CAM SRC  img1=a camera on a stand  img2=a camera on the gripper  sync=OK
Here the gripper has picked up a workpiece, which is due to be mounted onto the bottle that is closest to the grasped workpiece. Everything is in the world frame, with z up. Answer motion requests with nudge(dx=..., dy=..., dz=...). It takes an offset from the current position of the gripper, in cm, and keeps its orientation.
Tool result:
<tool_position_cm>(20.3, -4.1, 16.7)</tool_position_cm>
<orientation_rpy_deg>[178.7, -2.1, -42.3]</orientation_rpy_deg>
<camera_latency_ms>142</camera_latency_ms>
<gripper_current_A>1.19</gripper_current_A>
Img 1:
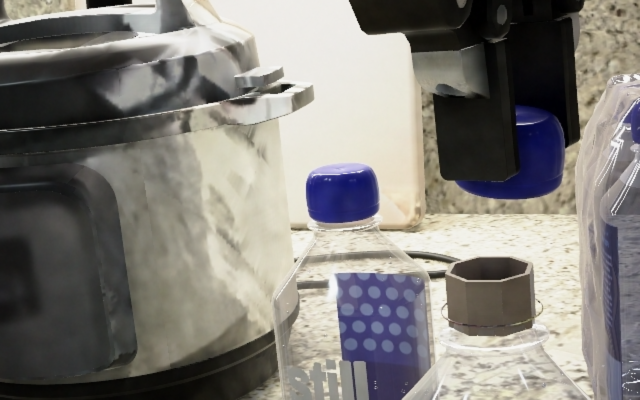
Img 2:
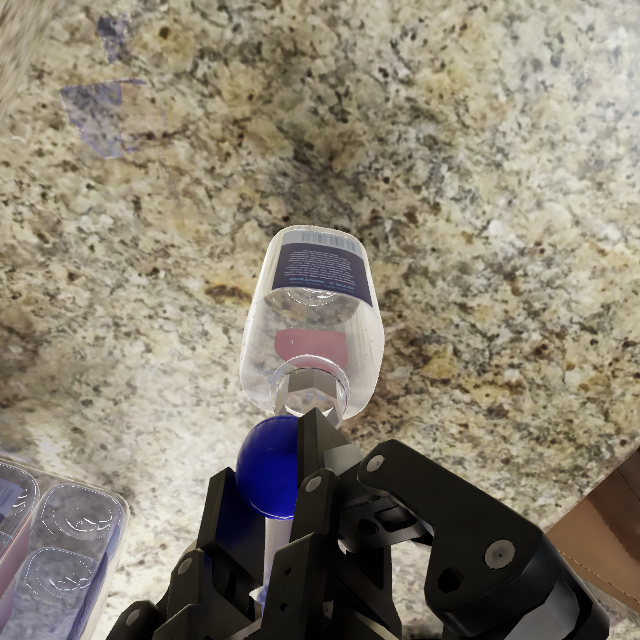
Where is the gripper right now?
(20.3, -4.1, 16.7)
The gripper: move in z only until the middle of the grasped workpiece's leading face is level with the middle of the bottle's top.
nudge(dx=0.0, dy=0.0, dz=-2.5)
